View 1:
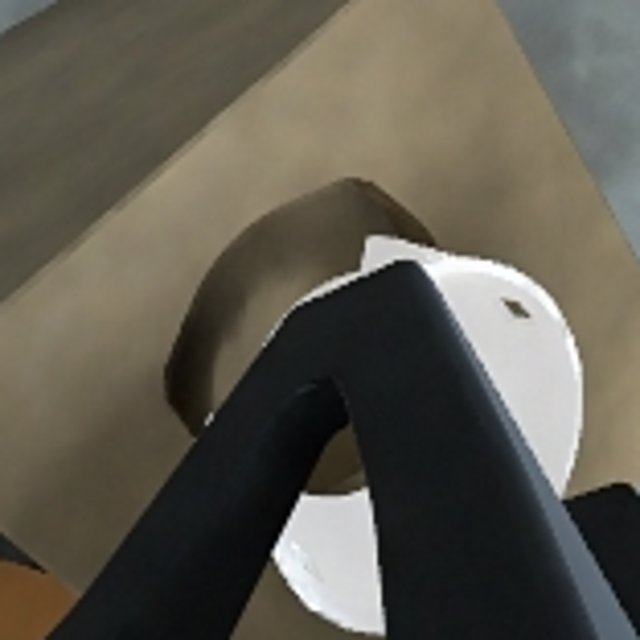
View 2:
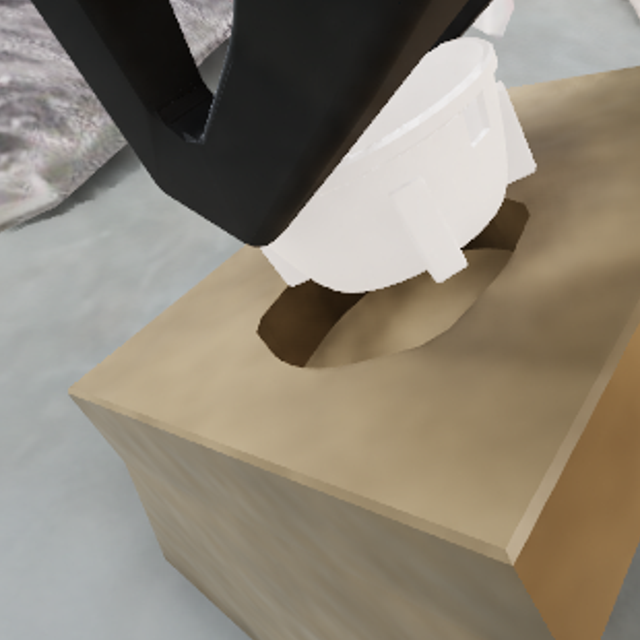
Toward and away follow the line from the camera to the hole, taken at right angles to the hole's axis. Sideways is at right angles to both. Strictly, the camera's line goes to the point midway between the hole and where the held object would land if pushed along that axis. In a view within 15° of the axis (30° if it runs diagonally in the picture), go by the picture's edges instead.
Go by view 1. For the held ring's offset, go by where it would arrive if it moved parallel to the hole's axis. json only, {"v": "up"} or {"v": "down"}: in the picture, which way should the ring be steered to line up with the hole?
{"v": "up"}
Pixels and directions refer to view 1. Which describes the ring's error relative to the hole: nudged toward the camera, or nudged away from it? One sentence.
It's nudged away from the camera.
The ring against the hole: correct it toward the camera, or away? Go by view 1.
toward the camera
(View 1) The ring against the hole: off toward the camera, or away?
away
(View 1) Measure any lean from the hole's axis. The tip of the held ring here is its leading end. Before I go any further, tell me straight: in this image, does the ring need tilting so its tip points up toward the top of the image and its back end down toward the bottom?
Yes
